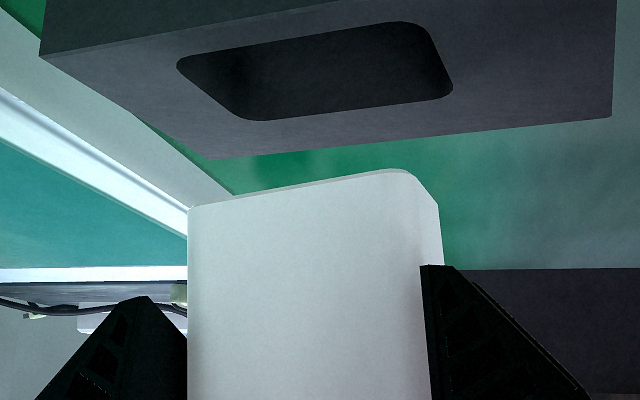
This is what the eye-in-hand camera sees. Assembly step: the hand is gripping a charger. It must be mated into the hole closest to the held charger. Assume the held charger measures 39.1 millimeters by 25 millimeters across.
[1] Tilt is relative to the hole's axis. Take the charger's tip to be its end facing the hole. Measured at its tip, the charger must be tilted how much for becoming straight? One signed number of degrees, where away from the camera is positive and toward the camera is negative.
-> -2°
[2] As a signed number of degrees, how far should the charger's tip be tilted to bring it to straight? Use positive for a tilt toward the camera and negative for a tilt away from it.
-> +2°
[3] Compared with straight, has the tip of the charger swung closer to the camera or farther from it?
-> farther
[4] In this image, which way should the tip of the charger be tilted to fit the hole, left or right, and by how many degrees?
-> Right, 5 degrees
